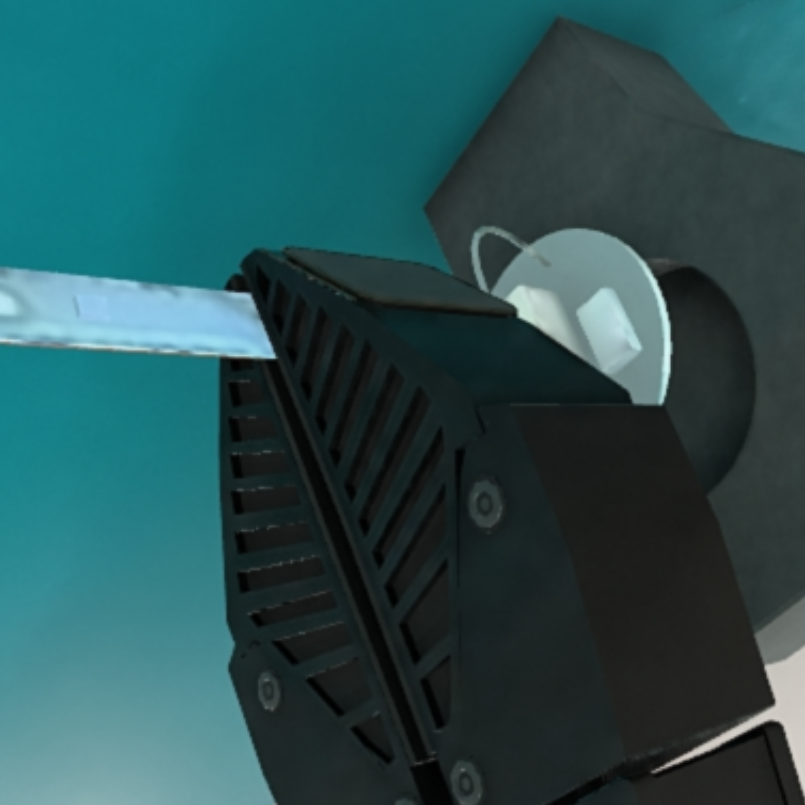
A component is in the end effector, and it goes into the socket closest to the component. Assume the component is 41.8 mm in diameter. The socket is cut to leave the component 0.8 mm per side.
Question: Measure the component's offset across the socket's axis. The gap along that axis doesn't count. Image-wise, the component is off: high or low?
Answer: High

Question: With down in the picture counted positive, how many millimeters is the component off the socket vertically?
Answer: -4 mm

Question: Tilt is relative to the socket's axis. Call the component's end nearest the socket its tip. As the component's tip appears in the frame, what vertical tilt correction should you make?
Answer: Tip tilted up

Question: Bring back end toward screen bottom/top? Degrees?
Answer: Toward screen bottom, 3°

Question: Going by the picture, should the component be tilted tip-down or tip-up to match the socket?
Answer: tip-up

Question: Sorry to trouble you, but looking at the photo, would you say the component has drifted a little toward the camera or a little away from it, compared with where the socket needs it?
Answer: away

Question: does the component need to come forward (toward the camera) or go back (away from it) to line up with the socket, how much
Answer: forward, 3 mm
